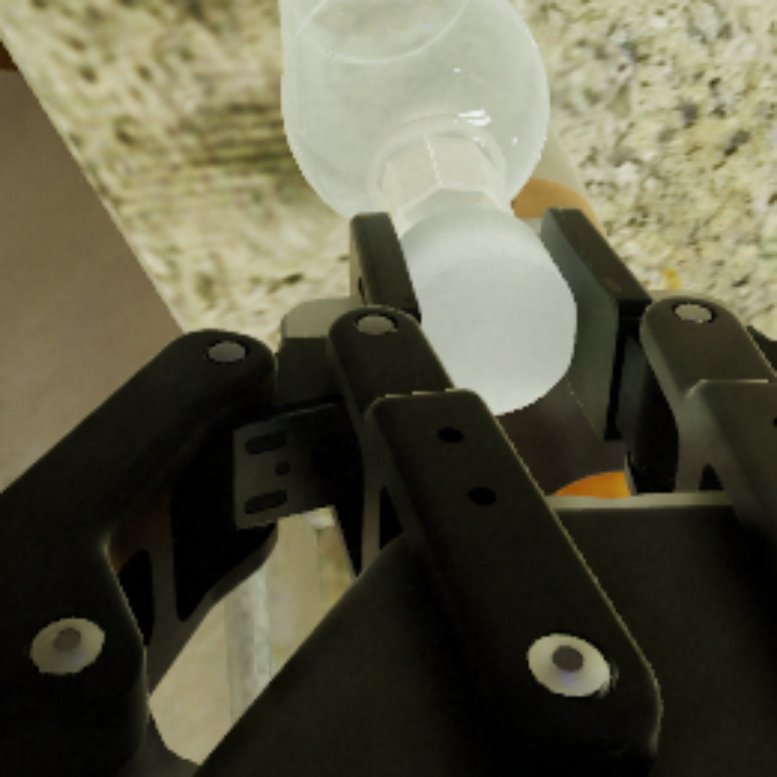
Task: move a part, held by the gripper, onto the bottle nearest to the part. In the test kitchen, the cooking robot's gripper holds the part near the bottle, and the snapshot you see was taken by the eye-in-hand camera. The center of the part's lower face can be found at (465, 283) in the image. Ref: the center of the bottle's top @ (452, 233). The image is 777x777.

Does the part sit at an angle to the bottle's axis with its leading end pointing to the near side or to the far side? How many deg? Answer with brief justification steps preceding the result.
If it were straight, the part would be seen about 41° from end-on
It's seen about 29° from end-on
Its back end leans 41 - 29 = 12° to the near side, so its leading end points to the far side
=> Far side, 12 degrees
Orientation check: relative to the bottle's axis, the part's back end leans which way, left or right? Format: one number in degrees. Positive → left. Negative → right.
-4
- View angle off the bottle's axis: 38 degrees
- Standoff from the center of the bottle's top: 16.4 mm
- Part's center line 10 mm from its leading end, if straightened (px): (477, 323)
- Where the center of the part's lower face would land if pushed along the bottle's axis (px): (448, 226)
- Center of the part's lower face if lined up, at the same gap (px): (468, 291)
